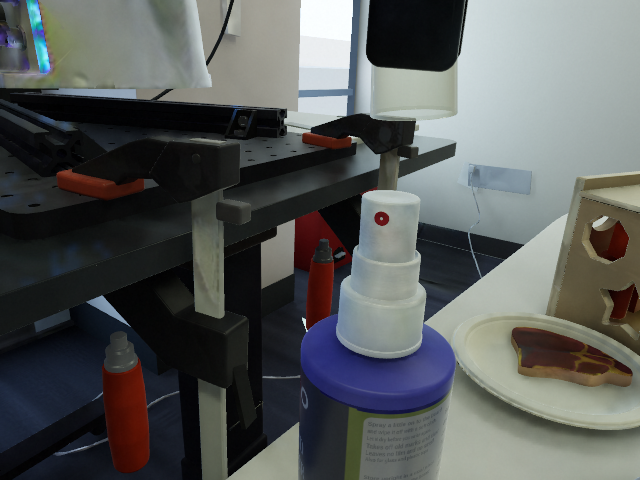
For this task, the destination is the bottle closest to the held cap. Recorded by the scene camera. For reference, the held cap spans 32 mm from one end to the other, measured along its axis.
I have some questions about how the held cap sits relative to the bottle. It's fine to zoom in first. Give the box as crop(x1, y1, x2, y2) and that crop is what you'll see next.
crop(300, 30, 520, 250)
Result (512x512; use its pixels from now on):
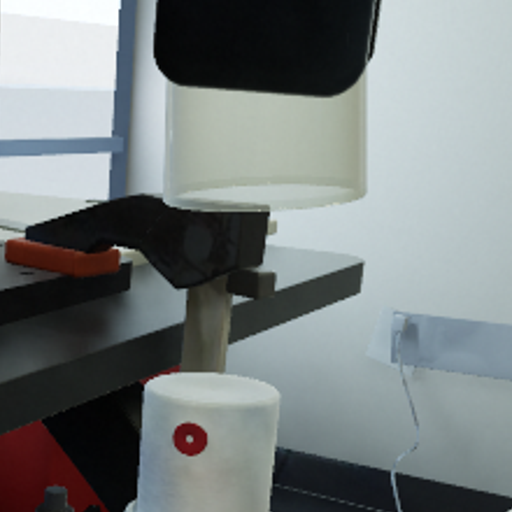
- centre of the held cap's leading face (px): (263, 197)
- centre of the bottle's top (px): (212, 386)
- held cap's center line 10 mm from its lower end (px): (264, 111)
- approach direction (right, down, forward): [-0.04, 0.94, 0.34]
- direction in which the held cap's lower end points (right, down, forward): [0.06, 0.93, 0.37]
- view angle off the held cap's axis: 83°
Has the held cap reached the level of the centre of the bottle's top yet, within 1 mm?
no
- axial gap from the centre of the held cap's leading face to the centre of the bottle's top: 23.4 mm
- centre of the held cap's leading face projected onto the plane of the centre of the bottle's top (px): (244, 382)
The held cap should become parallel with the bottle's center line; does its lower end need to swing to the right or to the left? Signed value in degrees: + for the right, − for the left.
-5
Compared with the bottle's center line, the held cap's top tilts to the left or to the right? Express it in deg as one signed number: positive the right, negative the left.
-5
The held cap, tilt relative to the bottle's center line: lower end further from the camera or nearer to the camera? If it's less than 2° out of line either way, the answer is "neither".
further
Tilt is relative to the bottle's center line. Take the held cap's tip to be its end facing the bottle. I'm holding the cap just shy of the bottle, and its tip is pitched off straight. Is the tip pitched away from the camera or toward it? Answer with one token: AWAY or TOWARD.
AWAY
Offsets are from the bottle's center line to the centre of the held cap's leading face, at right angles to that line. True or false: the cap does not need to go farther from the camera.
True
